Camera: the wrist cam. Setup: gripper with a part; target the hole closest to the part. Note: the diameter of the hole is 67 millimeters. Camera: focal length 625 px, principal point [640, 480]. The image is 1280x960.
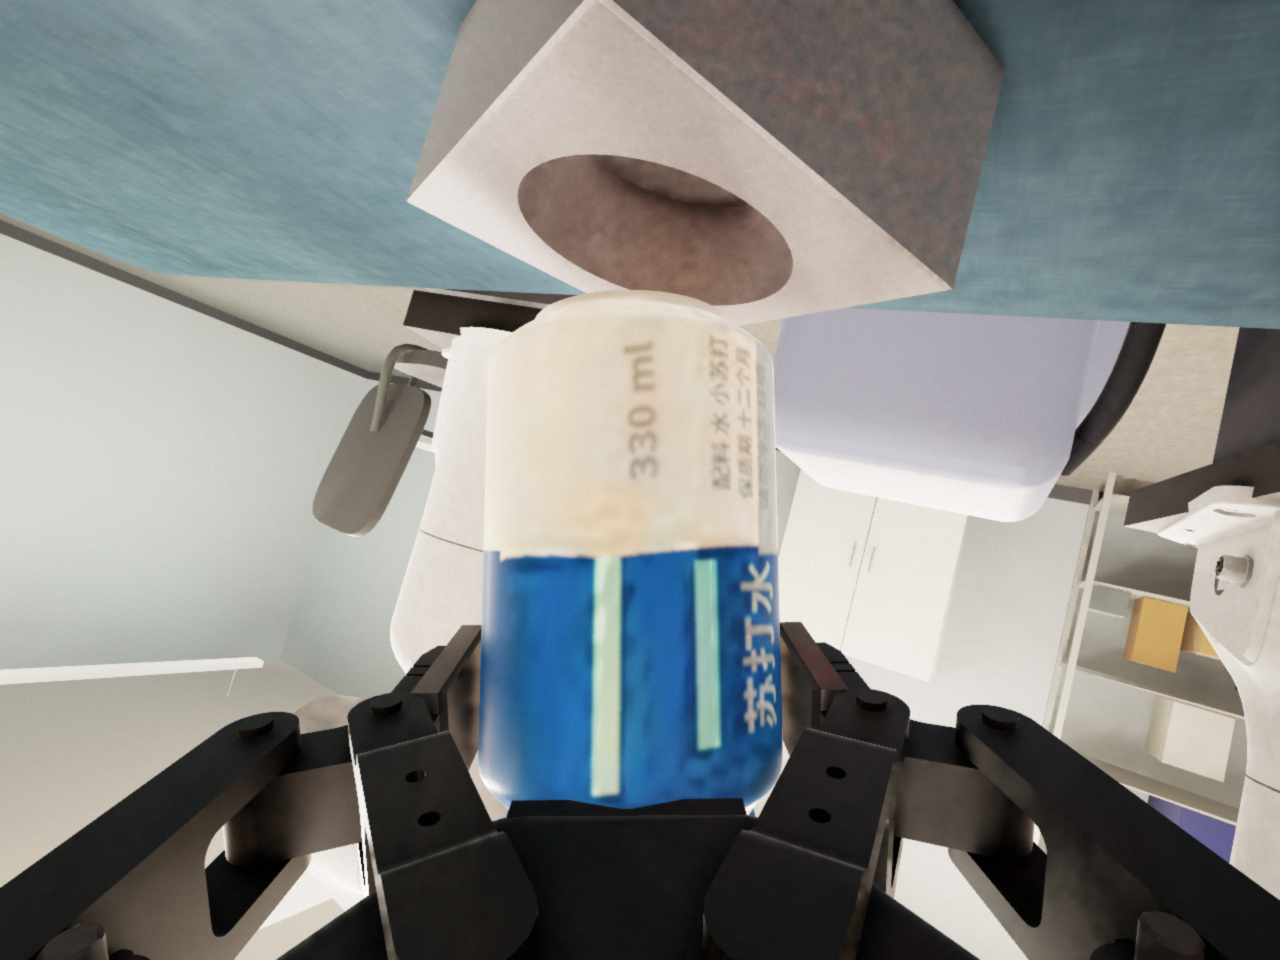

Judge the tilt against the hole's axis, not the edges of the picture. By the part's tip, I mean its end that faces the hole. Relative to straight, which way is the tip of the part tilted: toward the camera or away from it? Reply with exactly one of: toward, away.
away

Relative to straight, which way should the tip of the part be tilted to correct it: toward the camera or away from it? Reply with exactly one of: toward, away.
toward

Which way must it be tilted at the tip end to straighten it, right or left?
right

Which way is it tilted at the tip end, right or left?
left

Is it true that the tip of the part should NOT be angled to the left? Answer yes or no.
yes
